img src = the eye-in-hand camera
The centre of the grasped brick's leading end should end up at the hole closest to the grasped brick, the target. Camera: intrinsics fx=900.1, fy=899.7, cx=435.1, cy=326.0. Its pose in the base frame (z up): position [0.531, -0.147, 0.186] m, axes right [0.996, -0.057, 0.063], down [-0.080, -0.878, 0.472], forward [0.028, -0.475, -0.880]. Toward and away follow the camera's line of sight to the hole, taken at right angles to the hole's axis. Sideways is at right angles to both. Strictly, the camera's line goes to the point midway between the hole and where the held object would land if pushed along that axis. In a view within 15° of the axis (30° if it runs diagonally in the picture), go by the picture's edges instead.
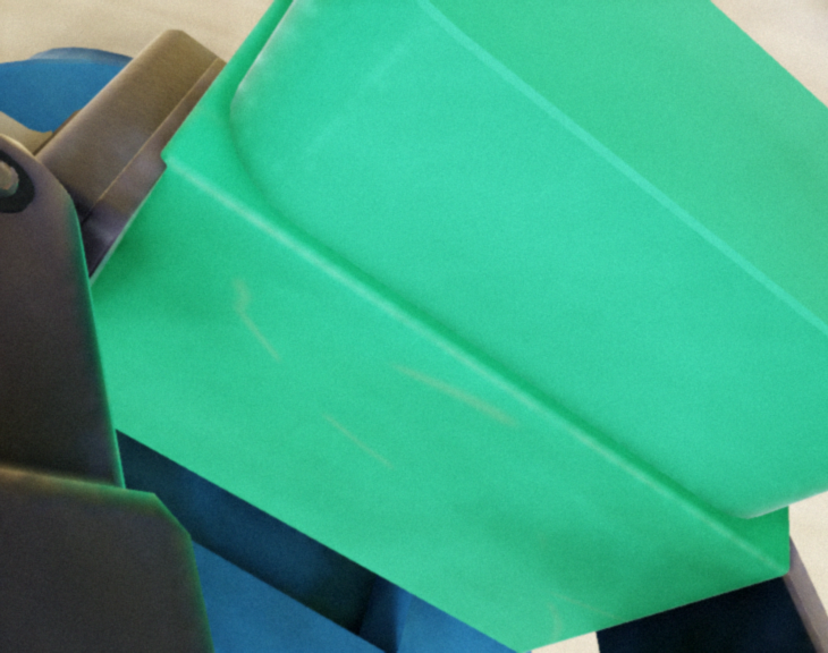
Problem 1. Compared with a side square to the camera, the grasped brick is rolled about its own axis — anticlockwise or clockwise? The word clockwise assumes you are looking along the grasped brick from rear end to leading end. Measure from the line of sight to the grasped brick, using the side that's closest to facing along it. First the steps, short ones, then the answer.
Across its leading end, its midline runs from (103, 269) to (545, 540)
Square to the camera, that would run from (183, 205) to (505, 630)
So it's rolled about 26° anticlockwise
Final answer: Anticlockwise

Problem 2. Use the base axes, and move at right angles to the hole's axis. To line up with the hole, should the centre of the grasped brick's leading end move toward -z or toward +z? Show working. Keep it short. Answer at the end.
Move toward the bottom of the picture ≈ -6.6 mm, along [0.48, -0.77, 0.43]
Move away from the viewer ≈ -0.6 mm, along [0.59, -0.07, -0.80]
z: -6.6 × 0.43 + -0.6 × -0.8 = -2.4 mm
Final answer: -z

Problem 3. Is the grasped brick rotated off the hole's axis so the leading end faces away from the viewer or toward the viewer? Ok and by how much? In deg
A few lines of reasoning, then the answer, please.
If it were straight, the grasped brick would be seen about 41° from end-on
It's seen about 37° from end-on
Its rear end leans 41 - 37 = 4° toward the viewer, so its leading end points away from the viewer
Final answer: 4° away

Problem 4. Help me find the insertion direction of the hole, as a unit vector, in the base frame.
[-0.65, -0.64, -0.42]

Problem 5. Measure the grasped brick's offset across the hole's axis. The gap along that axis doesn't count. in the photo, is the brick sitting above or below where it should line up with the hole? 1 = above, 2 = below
2

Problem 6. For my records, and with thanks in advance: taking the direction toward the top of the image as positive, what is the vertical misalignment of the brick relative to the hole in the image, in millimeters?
-6.6 mm

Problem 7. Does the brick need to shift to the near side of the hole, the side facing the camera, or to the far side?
near

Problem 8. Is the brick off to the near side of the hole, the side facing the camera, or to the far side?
far

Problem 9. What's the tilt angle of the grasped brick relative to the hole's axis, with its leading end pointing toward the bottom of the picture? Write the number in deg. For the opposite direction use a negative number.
4

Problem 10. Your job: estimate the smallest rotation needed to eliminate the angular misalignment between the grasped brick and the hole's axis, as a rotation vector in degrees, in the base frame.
[0, 3, -5]

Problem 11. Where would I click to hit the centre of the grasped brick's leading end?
(343, 416)

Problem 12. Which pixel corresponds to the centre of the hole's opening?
(237, 423)

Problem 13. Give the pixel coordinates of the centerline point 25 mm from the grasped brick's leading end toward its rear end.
(467, 322)

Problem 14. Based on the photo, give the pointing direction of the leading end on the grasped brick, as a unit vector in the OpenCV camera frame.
[-0.56, 0.44, 0.70]

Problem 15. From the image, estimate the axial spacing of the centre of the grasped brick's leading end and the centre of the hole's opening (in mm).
17.3

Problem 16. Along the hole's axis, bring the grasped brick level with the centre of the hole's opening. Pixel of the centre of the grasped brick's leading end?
(268, 462)
